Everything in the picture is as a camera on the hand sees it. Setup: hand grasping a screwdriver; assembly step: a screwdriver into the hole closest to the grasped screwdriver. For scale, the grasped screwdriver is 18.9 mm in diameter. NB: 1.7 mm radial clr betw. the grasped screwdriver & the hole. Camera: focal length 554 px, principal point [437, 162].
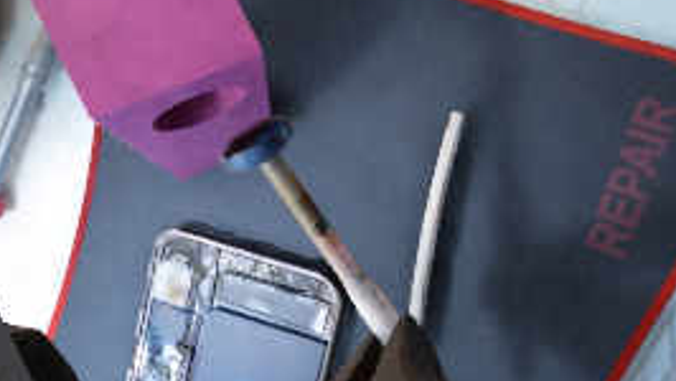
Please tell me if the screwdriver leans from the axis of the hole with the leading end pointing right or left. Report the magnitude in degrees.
9 degrees left
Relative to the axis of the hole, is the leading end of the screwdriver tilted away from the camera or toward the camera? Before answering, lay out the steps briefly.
If it were straight, the screwdriver would be seen about 77° from end-on
It's seen about 97° from end-on
Its rear end leans 97 - 77 = 20° away from the camera, so its leading end points toward the camera
Final answer: toward
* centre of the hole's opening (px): [201, 109]
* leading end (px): [248, 129]
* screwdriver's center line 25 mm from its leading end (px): [303, 208]
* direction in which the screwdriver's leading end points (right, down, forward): [-0.47, -0.82, -0.33]
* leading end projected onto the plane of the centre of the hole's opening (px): [234, 103]
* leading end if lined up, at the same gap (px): [215, 137]
